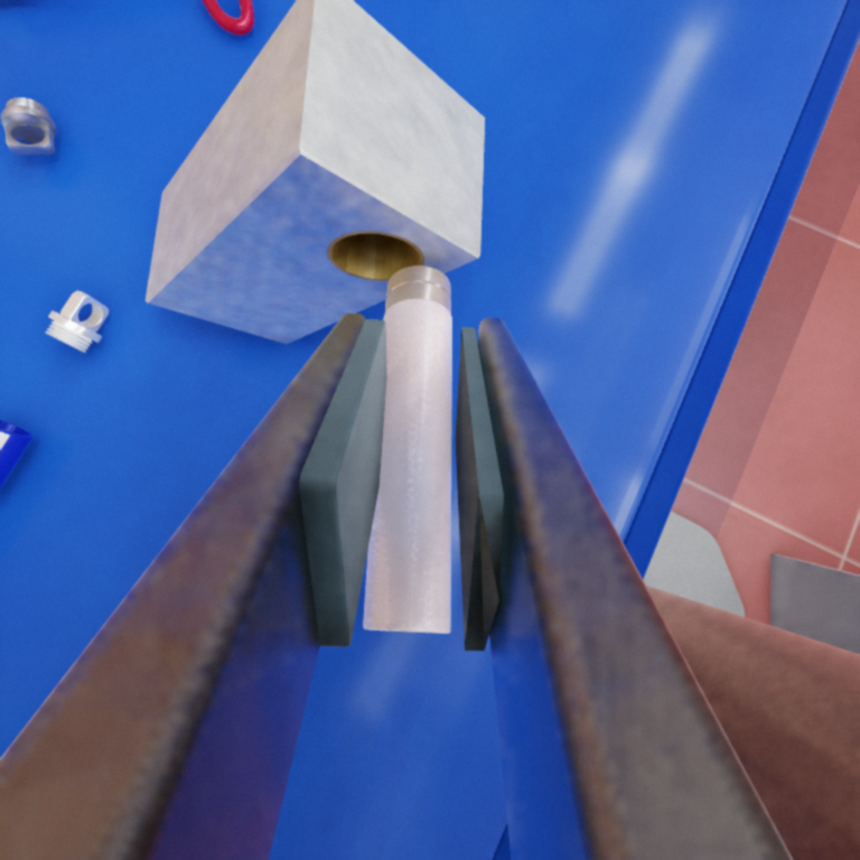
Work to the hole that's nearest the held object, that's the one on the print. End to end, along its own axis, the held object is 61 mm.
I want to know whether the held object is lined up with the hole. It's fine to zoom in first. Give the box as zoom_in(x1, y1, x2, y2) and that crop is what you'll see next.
zoom_in(250, 110, 670, 530)
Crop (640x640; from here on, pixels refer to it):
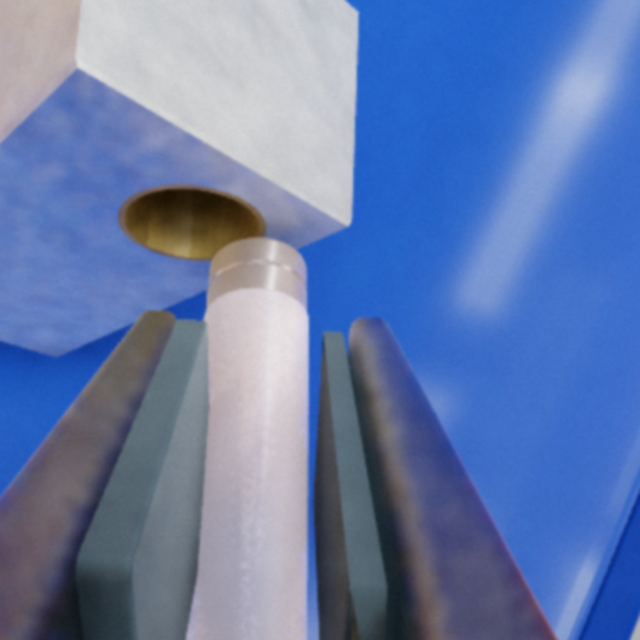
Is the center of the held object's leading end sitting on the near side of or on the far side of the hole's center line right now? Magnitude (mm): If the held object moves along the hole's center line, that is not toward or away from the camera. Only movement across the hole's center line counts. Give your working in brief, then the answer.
Leading end at (258, 261), hole at (192, 226)
Gap along the axis ≈ 2.7 mm
Pushed straight in, it lands at (259, 241)
Its miss has a component of 9.1 px to the far side
Scale that way ≈ 4.05 px/mm
Offset = 9.1 / 4.05 = 2.2 mm
So: Far side, 2.2 mm
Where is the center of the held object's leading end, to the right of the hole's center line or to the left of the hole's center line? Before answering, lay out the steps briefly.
Leading end at (258, 261), hole at (192, 226)
Gap along the axis ≈ 2.7 mm
Pushed straight in, it lands at (259, 241)
Its miss has a component of 68.2 px right
Scale that way ≈ 8.17 px/mm
Offset = 68.2 / 8.17 = 8.3 mm
So: Right
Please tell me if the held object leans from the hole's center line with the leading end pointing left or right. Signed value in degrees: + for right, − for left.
1
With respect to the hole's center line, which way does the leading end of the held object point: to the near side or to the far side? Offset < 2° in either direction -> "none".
Far side
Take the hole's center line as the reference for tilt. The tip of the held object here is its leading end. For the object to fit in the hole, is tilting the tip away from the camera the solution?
No
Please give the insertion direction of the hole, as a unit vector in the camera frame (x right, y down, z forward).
[0.05, -0.98, 0.17]
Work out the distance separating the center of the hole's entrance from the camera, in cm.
9.8 cm
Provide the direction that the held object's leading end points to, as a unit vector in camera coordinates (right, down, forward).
[0.04, -0.92, 0.39]
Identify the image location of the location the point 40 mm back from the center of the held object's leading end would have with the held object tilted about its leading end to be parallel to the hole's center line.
(240, 585)
